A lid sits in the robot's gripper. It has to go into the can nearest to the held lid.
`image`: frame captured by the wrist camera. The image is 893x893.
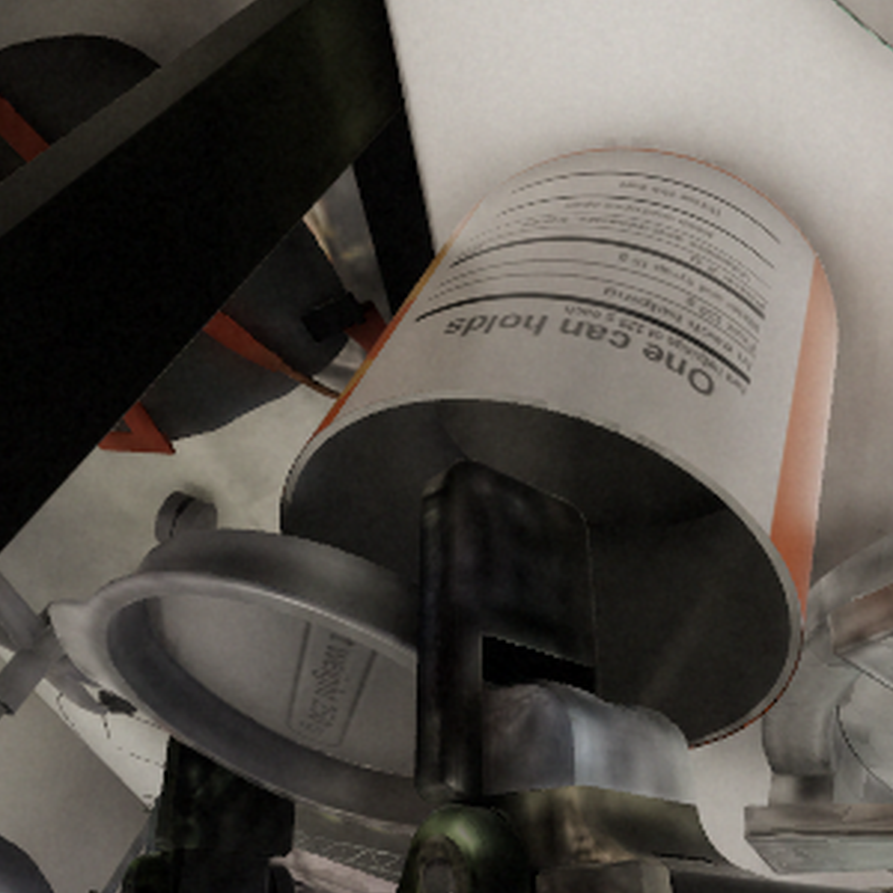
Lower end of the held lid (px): (331, 671)
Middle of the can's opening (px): (515, 606)
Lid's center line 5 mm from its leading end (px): (318, 701)
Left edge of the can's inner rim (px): (288, 501)
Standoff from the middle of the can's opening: 6.8 mm
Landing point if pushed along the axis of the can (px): (351, 635)
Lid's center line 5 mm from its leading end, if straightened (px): (317, 699)
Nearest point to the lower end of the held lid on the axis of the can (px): (498, 649)

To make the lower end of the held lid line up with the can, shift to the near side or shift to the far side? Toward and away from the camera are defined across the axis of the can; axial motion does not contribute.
Near side

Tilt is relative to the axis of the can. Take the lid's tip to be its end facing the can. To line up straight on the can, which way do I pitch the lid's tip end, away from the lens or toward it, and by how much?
Away from the lens, 3°

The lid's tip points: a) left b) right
a
